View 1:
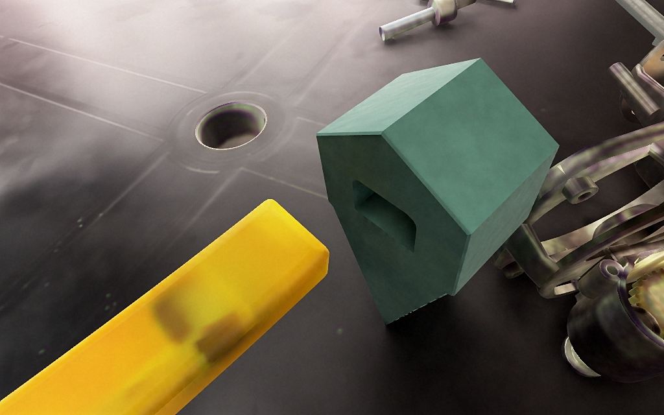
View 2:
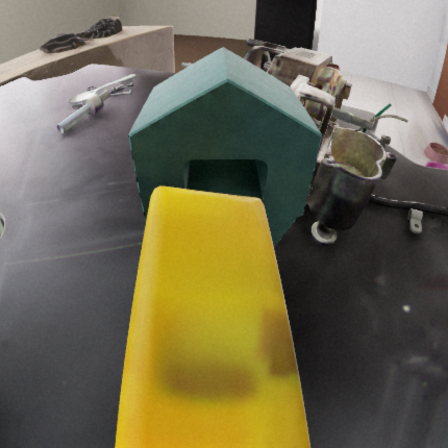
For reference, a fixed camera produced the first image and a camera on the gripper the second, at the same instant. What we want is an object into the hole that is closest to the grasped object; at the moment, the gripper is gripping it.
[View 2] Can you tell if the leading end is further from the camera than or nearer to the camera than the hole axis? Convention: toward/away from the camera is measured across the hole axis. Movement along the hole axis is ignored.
Nearer
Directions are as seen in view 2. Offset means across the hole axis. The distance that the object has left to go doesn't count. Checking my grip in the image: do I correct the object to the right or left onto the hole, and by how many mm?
Right, 5 mm
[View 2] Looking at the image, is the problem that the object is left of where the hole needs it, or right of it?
It's left of it.
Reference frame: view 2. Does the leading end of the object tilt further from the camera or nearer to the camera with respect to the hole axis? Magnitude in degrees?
1° further
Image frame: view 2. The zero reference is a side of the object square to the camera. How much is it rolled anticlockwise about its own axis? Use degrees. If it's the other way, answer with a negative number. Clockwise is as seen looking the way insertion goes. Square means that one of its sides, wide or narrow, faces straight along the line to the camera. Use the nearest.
-9
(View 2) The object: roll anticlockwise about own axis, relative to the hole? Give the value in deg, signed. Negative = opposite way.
-12
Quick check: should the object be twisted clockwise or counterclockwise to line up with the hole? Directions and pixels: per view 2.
counterclockwise
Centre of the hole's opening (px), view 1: (382, 214)
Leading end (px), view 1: (302, 232)
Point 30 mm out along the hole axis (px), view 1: (299, 285)
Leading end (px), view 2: (205, 211)
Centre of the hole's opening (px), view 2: (225, 181)
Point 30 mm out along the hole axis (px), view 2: (229, 273)
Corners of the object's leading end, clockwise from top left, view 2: (155, 177), (264, 194), (246, 239), (151, 225)
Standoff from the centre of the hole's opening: 23 mm
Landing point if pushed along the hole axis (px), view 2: (207, 149)
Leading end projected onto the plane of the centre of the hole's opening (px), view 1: (368, 180)
